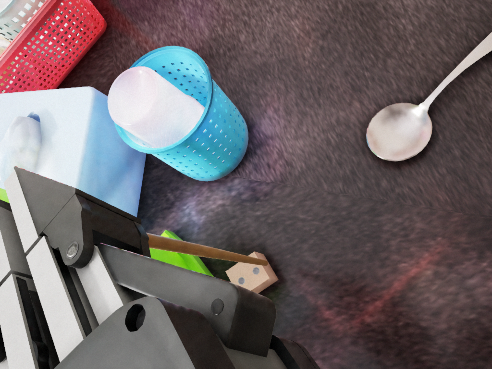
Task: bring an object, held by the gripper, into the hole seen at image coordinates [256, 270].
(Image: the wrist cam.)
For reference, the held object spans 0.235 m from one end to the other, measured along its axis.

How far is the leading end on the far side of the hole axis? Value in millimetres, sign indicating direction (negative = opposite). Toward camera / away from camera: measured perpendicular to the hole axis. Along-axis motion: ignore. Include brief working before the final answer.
Leading end at (265, 263), hole at (256, 270)
Gap along the axis ≈ 25.2 mm
Pushed straight in, it lands at (275, 265)
Its miss has a component of 17.8 px toward the camera
Scale that way ≈ 1.13 px/mm
Offset = 17.8 / 1.13 = 15.8 mm
Answer: -15.8

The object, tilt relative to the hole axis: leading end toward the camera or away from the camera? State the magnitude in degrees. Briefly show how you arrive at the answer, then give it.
Leading end at (265, 263)
50 mm back along its center line: (241, 258)
If it were straight, that would be at (241, 257)
The difference has a component of 0.3 px away from the camera
At about 1.34 px/mm, that's 0.3 / 1.34 = 0.2 mm
Its rear end leans asin(0.2 / 50) = 0° that way
Answer: 0°

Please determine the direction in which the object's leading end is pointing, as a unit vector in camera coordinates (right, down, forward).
[0.37, 0.22, 0.90]

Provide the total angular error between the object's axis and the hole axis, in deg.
1°
